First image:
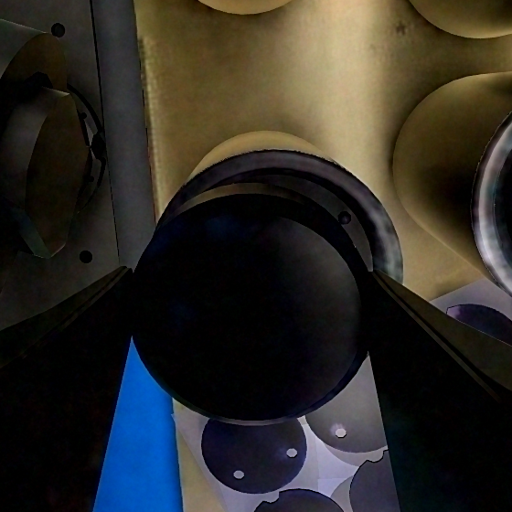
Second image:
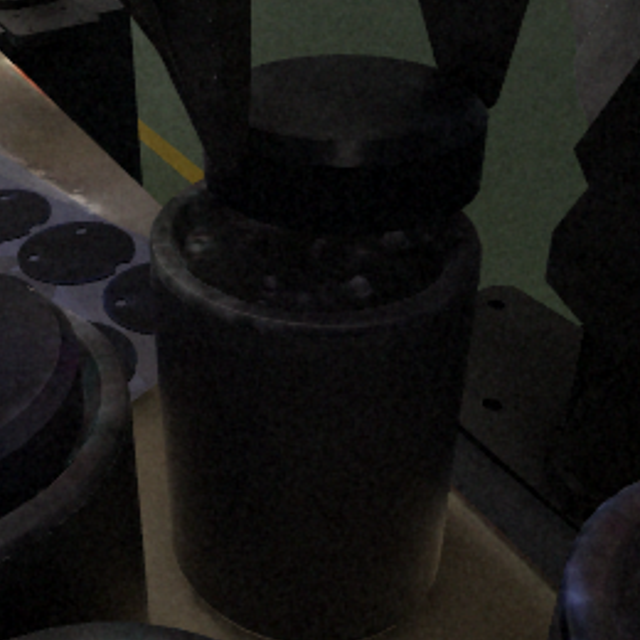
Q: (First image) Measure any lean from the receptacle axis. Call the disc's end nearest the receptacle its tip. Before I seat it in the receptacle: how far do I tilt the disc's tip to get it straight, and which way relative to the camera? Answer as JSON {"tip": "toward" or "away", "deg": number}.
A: {"tip": "away", "deg": 2}
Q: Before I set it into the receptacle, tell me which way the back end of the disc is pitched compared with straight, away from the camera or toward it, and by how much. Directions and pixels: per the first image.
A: Away from the camera by 2°
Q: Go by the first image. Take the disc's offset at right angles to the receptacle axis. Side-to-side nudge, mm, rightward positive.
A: 6 mm
